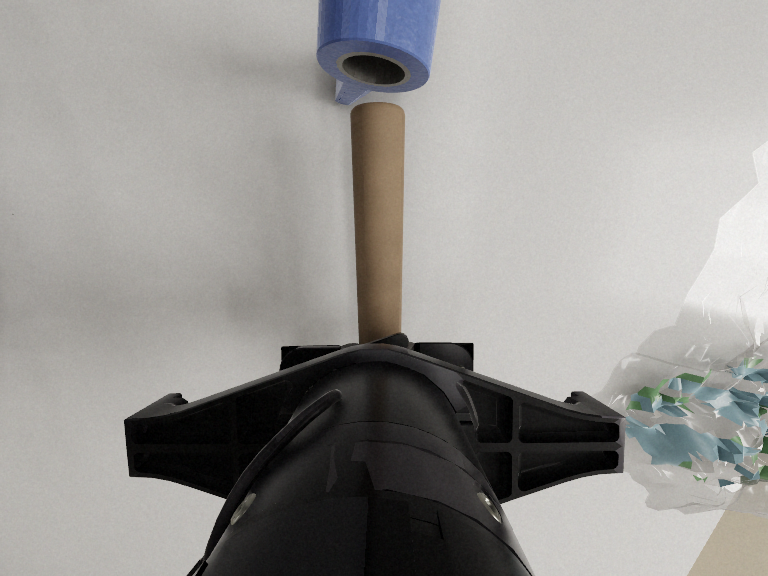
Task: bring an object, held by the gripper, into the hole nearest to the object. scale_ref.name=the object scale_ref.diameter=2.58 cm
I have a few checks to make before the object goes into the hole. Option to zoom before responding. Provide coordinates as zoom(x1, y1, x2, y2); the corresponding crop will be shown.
zoom(240, 20, 540, 320)
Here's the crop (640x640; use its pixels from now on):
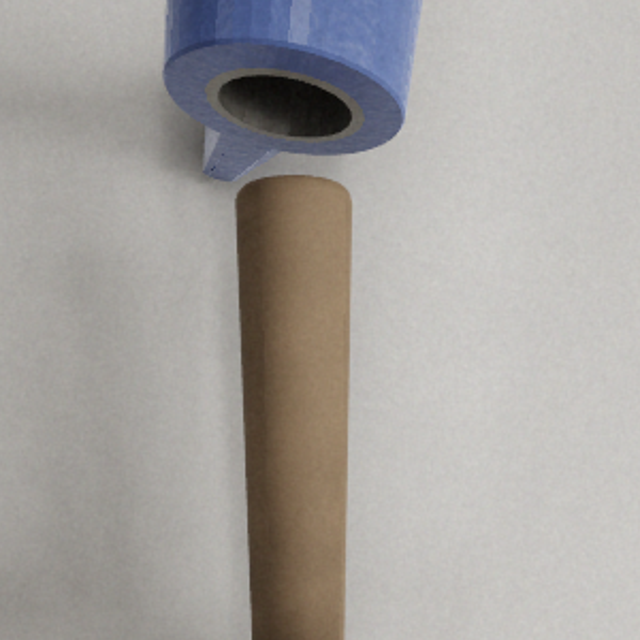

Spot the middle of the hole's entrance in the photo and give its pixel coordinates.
(285, 109)

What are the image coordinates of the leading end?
(293, 189)

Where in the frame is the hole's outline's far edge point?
(283, 135)

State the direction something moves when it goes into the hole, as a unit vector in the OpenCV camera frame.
[0.12, -0.94, -0.31]

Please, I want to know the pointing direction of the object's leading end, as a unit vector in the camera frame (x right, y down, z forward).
[0.00, -0.95, -0.32]

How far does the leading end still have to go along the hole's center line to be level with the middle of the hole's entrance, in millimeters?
11.5 mm

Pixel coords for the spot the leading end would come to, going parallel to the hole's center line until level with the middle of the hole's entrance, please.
(300, 127)

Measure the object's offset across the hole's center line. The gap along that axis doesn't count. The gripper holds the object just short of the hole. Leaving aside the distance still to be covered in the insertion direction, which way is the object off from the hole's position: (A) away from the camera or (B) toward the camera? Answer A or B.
A

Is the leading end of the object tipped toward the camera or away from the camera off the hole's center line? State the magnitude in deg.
toward, 0.2°

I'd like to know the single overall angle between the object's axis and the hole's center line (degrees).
7.4°
